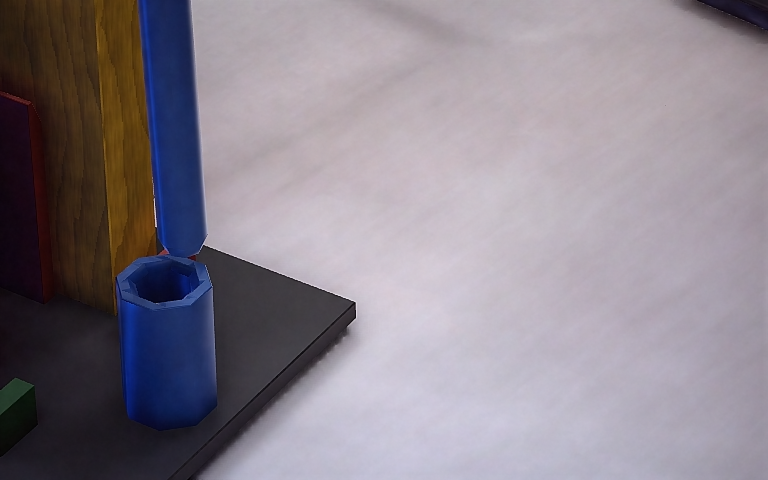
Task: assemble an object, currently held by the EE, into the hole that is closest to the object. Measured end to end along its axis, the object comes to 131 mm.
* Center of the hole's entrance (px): (163, 281)
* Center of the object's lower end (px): (184, 248)
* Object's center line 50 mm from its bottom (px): (166, 29)
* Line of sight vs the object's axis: 54.1°
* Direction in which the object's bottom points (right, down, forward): [0.03, 0.81, 0.59]
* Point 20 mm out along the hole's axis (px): (159, 197)
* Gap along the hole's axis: 8.9 mm
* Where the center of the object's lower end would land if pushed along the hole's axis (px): (185, 284)
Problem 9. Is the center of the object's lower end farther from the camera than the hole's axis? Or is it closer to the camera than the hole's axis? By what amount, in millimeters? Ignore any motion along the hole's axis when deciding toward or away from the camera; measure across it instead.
Closer, 1.6 mm
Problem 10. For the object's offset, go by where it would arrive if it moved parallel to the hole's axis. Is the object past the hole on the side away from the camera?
No
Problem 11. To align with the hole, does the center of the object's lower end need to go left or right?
Left
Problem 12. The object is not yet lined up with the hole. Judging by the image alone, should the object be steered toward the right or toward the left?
Toward the left
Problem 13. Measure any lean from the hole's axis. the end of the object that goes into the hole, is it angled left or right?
right
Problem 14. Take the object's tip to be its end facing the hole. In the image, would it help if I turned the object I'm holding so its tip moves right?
No
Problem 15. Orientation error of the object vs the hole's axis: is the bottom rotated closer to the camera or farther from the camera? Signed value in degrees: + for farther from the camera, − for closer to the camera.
+0.2
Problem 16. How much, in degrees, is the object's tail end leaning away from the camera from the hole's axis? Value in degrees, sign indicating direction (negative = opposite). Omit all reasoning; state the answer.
-0.2
